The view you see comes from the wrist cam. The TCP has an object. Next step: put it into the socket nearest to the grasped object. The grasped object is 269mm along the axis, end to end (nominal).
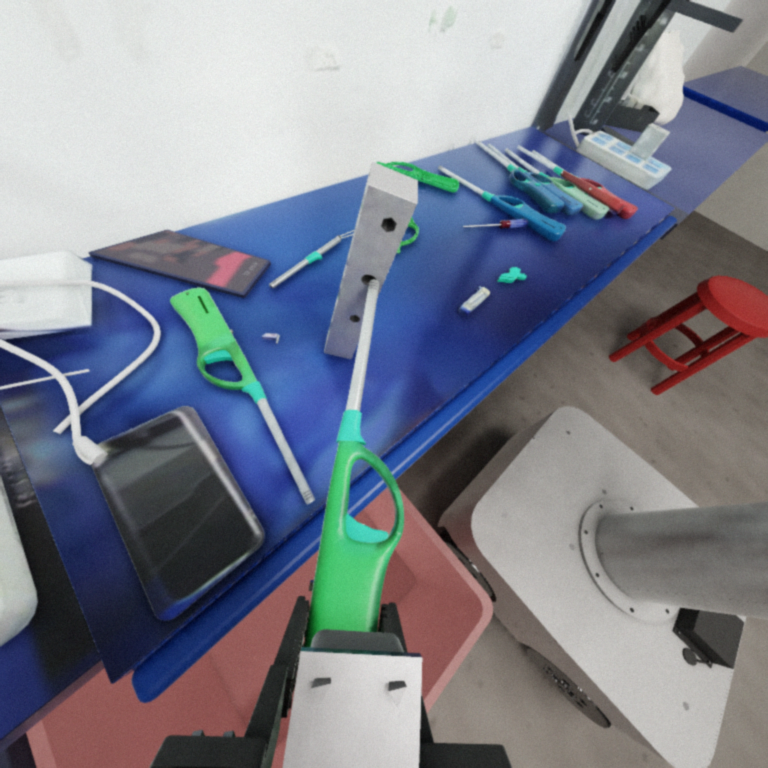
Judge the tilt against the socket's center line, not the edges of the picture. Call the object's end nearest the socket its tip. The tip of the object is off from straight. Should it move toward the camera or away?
away
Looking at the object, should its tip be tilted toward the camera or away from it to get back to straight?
away
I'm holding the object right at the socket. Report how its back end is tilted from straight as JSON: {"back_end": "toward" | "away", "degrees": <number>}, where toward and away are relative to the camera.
{"back_end": "away", "degrees": 5}
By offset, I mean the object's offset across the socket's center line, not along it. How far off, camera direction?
1.7 mm too close to the camera.
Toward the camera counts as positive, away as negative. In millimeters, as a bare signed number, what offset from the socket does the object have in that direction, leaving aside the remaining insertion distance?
1.7
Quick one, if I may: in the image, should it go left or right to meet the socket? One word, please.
left
